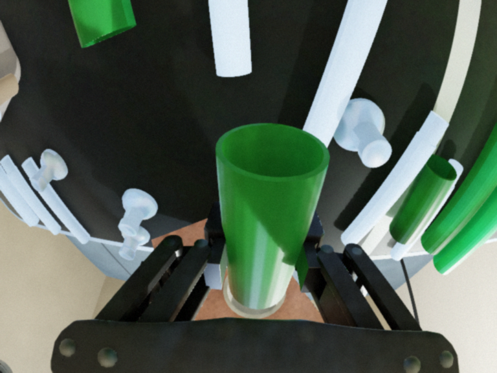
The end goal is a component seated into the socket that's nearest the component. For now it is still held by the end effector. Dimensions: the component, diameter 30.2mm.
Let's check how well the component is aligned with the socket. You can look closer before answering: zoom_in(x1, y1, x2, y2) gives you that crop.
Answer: zoom_in(140, 73, 440, 373)
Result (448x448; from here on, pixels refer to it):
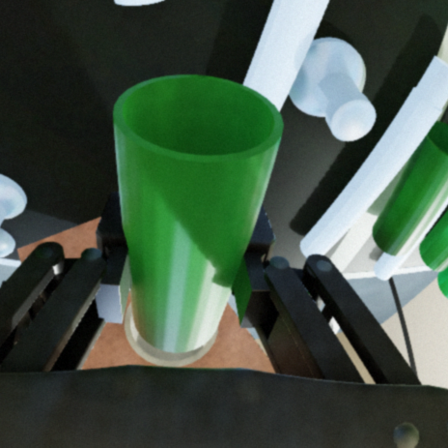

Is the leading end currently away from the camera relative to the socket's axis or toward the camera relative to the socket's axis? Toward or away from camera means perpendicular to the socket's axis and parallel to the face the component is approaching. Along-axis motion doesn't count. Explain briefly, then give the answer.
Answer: Leading end at (176,312), socket at (171,322)
Gap along the axis ≈ 24.5 mm
Pushed straight in, it lands at (174,333)
Its miss has a component of 11.3 px toward the camera
Scale that way ≈ 2.2 px/mm
Offset = 11.3 / 2.2 = 5.1 mm
Answer: Toward

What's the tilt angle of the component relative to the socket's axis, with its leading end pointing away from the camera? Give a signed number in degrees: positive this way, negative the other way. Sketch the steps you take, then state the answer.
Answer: If it were straight, the component would be seen about 22° from end-on
It's seen about 26° from end-on
Its back end leans 26 - 22 = 4° away from the camera, so its leading end points toward the camera
Answer: -4

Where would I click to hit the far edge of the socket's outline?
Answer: (175,286)

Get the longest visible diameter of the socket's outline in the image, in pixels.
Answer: 82 px

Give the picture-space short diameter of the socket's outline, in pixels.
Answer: 74 px

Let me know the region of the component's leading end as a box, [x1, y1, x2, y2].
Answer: [132, 276, 219, 352]

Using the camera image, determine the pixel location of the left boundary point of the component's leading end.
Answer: (133,308)

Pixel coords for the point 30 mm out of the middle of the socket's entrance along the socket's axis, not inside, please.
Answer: (174,292)

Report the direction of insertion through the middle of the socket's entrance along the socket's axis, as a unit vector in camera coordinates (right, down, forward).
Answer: [0.00, 0.72, 0.69]

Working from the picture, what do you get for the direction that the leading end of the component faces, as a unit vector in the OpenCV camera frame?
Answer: [-0.02, 0.77, 0.64]

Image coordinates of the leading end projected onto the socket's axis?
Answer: (173,299)

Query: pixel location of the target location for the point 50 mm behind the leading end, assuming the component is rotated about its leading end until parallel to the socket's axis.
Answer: (184,230)

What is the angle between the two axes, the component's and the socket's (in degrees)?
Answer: 4 degrees
